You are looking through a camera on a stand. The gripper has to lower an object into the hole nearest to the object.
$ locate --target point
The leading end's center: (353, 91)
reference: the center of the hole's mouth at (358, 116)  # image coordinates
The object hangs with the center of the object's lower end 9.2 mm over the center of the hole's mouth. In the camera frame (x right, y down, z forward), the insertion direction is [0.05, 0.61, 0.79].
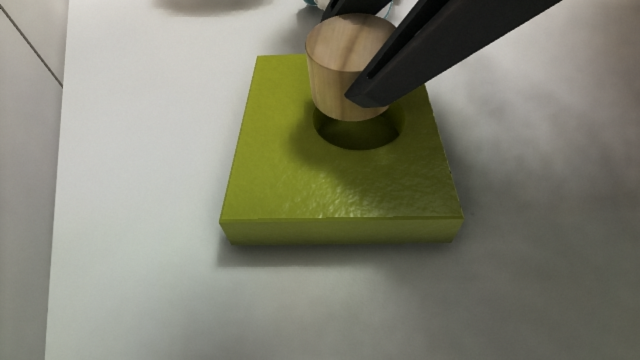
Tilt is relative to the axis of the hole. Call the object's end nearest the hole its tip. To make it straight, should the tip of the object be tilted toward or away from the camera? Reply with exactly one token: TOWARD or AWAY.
TOWARD
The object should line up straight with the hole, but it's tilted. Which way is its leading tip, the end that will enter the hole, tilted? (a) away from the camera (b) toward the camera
a
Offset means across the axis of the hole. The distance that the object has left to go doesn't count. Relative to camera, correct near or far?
Near
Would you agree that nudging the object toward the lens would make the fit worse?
No
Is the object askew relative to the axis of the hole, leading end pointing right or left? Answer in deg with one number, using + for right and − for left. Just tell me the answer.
1
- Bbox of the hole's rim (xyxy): [312, 87, 405, 150]
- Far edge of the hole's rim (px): (359, 87)
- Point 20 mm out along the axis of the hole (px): (360, 72)
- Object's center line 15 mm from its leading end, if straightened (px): (354, 55)
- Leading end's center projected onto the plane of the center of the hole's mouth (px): (352, 110)
